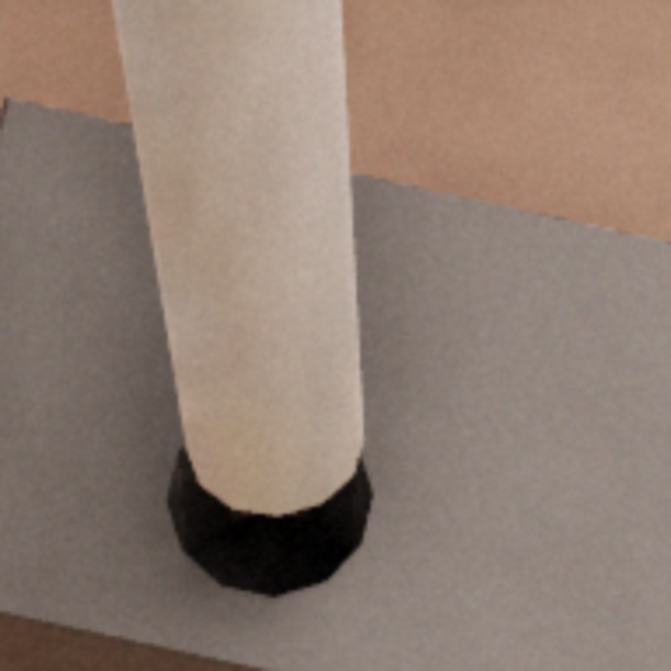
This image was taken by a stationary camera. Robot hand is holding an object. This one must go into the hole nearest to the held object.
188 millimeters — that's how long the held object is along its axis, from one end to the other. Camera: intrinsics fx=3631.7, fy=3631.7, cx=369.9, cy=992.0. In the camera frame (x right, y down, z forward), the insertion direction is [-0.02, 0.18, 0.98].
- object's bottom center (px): (275, 443)
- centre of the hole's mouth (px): (269, 497)
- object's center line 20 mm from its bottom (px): (244, 165)
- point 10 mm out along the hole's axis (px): (268, 431)
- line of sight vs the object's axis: 37°
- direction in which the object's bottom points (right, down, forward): [0.04, 0.47, 0.88]
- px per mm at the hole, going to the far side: 19.0
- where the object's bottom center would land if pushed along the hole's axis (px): (275, 489)

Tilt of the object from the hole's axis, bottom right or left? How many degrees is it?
right, 3°

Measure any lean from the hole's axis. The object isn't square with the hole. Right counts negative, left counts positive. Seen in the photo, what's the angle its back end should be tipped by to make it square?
-3°

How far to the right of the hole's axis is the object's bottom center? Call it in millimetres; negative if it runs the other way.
0.3

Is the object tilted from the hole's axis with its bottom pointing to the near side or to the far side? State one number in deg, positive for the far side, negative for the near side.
-18

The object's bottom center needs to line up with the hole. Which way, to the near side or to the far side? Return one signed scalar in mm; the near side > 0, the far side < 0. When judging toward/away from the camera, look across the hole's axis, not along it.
0.4
